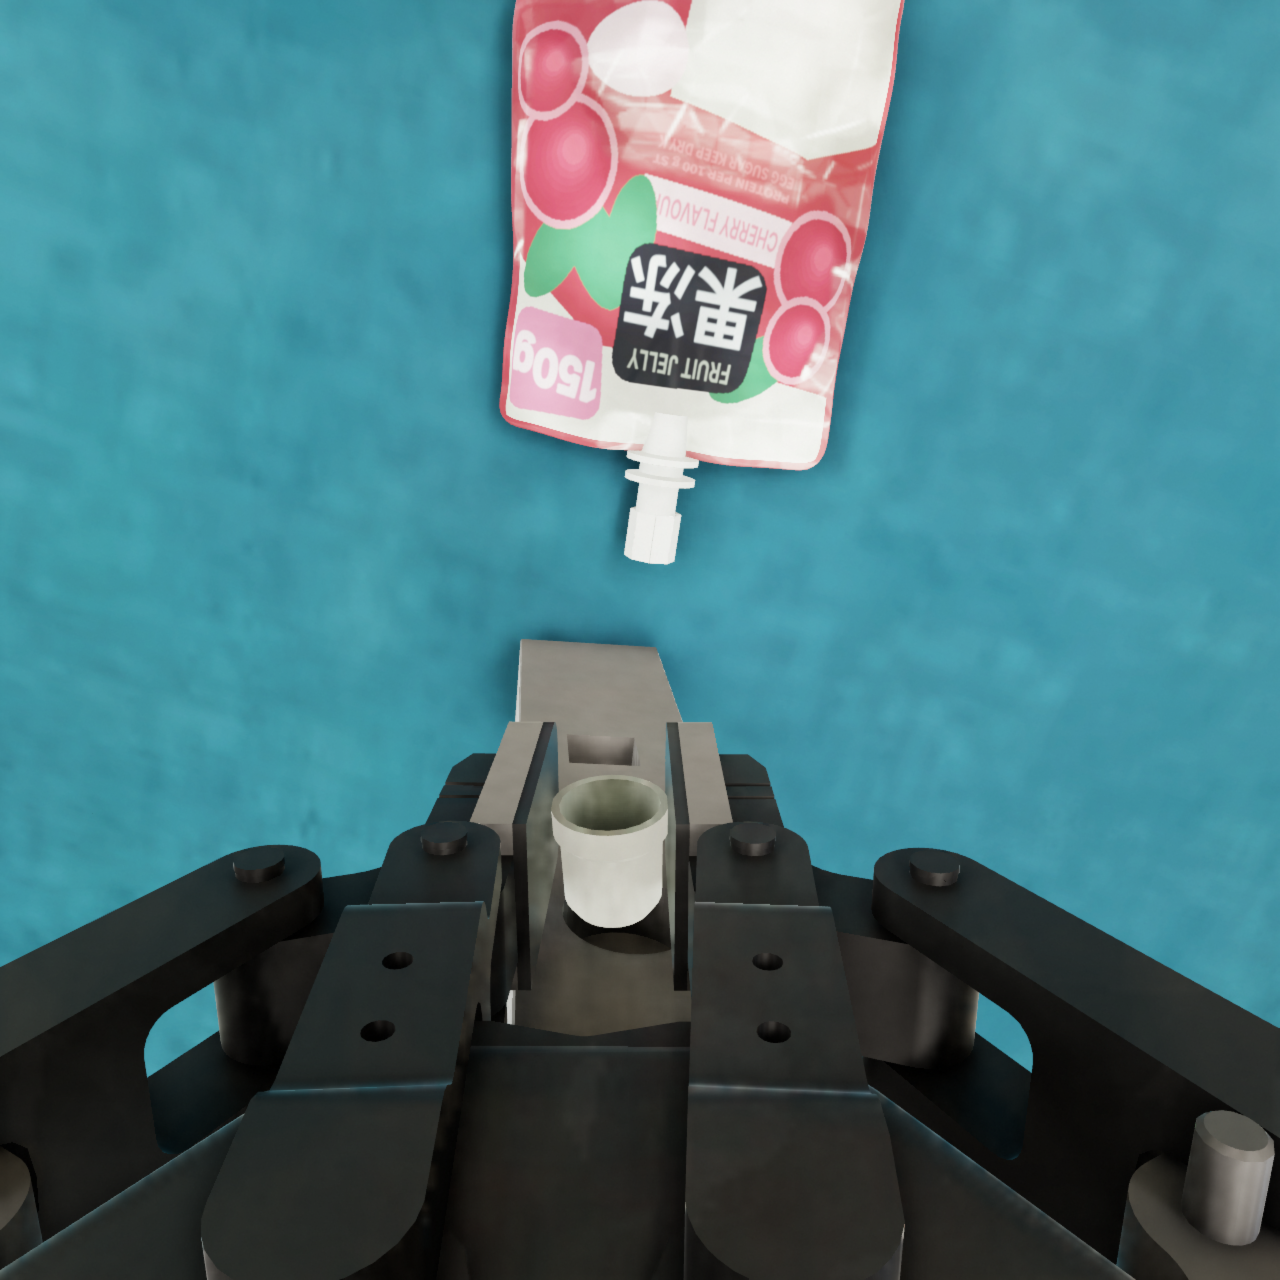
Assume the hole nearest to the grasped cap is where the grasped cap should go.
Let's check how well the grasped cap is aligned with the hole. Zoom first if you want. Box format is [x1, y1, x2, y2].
[460, 710, 800, 1050]
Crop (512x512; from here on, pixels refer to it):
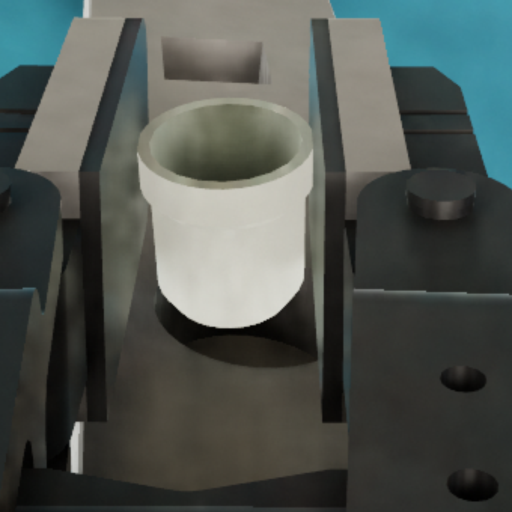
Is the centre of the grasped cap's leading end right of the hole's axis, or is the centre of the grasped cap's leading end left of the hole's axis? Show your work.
Leading end at (231, 290), hole at (255, 307)
Gap along the axis ≈ 4.0 mm
Pushed straight in, it lands at (227, 326)
Its miss has a component of 25.4 px left
Scale that way ≈ 9.99 px/mm
Offset = 25.4 / 9.99 = 2.5 mm
Answer: Left
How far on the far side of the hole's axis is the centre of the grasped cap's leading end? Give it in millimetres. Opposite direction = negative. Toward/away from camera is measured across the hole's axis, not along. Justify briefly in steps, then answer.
Leading end at (231, 290), hole at (255, 307)
Gap along the axis ≈ 4.0 mm
Pushed straight in, it lands at (227, 326)
Its miss has a component of 21.6 px closer to the camera
Scale that way ≈ 5.48 px/mm
Offset = 21.6 / 5.48 = 3.9 mm
Answer: -3.9
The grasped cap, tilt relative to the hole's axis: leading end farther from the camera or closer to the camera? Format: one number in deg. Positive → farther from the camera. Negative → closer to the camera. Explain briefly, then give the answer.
Leading end at (231, 290)
10 mm back along its center line: (228, 202)
If it were straight, that would be at (240, 199)
The difference has a component of 3.8 px closer to the camera
At about 5.01 px/mm, that's 3.8 / 5.01 = 0.8 mm
Its rear end leans asin(0.8 / 10) = 5° that way, so its leading end points farther from the camera
Answer: 5
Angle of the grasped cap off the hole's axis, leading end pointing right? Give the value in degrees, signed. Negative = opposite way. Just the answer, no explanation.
6
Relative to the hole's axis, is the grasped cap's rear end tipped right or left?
Left
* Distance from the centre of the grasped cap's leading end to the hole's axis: 4.7 mm
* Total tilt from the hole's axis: 8 deg
